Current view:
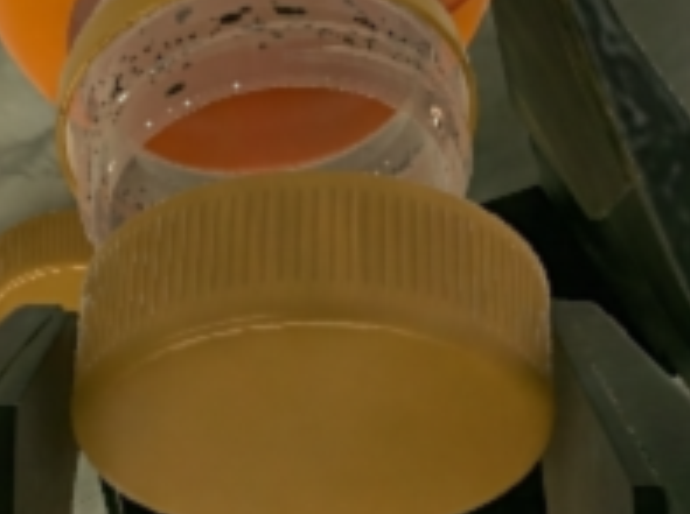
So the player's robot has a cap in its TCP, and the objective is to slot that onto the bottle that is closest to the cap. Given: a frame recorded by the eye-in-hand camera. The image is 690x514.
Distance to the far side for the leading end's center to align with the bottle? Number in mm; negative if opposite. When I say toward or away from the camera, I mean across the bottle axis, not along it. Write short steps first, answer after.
Leading end at (317, 308), bottle at (282, 212)
Gap along the axis ≈ 11.2 mm
Pushed straight on, it lands at (302, 214)
Its miss has a component of 4.5 px to the far side
Scale that way ≈ 7.35 px/mm
Offset = 4.5 / 7.35 = 0.6 mm
So: -0.6
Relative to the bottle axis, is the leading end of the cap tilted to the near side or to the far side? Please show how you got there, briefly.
If it were straight, the cap would be seen about 51° from end-on
It's seen about 58° from end-on
Its back end leans 58 - 51 = 7° to the far side, so its leading end points to the near side
So: near side
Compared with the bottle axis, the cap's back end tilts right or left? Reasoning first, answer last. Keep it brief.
Leading end at (317, 308)
10 mm back along its center line: (315, 410)
If it were straight, that would be at (331, 401)
The difference has a component of 17.3 px left
At about 12.12 px/mm, that's 17.3 / 12.12 = 1.4 mm
Its back end leans asin(1.4 / 10) = 8° that way, so its leading end points right
So: left
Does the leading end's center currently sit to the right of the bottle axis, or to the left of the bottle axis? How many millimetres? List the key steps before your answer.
Leading end at (317, 308), bottle at (282, 212)
Gap along the axis ≈ 11.2 mm
Pushed straight on, it lands at (302, 214)
Its miss has a component of 19.4 px right
Scale that way ≈ 10.94 px/mm
Offset = 19.4 / 10.94 = 1.8 mm
So: 1.8 mm right
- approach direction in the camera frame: [-0.17, -0.66, 0.73]
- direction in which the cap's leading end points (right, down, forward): [-0.03, -0.75, 0.66]
